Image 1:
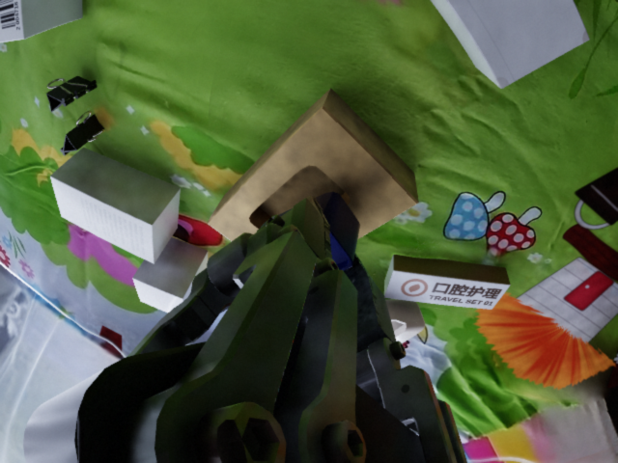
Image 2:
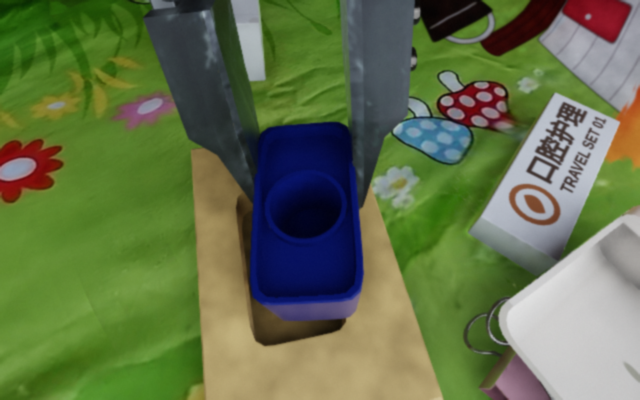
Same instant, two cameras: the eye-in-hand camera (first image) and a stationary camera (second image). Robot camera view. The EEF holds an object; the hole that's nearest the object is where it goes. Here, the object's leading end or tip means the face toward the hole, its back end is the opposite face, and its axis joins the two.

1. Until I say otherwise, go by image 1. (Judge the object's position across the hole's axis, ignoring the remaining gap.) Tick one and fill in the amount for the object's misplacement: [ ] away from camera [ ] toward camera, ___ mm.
Away from camera, 3.0 mm

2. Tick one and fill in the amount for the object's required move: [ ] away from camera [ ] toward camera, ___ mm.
Toward camera, 3.0 mm

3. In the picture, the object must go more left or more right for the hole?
More left

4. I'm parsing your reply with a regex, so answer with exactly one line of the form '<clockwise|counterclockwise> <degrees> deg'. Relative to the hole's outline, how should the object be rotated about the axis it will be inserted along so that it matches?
counterclockwise 10.3 deg

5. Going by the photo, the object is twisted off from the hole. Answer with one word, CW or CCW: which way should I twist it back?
CCW

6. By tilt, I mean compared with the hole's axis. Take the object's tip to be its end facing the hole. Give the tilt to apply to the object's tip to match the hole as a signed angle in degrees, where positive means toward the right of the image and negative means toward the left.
-6.9°

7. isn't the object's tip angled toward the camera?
no
